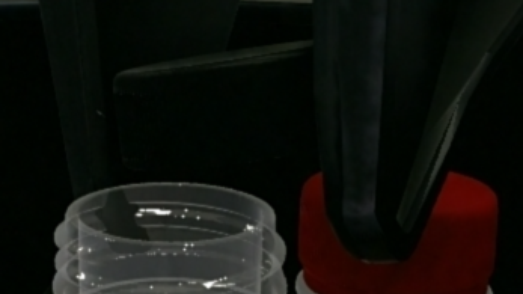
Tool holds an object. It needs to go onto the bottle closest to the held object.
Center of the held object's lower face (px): [242, 146]
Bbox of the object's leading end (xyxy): [123, 125, 363, 171]
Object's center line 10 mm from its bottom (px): [230, 67]
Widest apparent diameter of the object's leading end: 242 px
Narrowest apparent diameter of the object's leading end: 30 px
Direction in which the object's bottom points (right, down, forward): [0.15, 0.98, 0.13]
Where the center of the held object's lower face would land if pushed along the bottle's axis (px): [241, 186]
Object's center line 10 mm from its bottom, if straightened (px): [244, 67]
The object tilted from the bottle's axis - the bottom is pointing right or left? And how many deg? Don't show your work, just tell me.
Right, 9.3 degrees
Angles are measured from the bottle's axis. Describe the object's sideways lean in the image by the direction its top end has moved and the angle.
Left, 9.3°
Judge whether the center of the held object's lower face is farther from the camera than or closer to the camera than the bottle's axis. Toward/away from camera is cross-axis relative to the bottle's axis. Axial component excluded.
Farther
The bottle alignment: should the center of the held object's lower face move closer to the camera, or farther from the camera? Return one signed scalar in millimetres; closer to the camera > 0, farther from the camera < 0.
10.4
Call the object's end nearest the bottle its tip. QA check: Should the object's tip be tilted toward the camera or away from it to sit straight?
The tip should be tilted 7.5° away from the camera.
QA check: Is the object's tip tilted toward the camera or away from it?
The tip is tilted 7.5° toward the camera.
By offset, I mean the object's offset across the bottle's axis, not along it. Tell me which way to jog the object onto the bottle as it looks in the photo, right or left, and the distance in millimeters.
Left, 8.7 millimeters
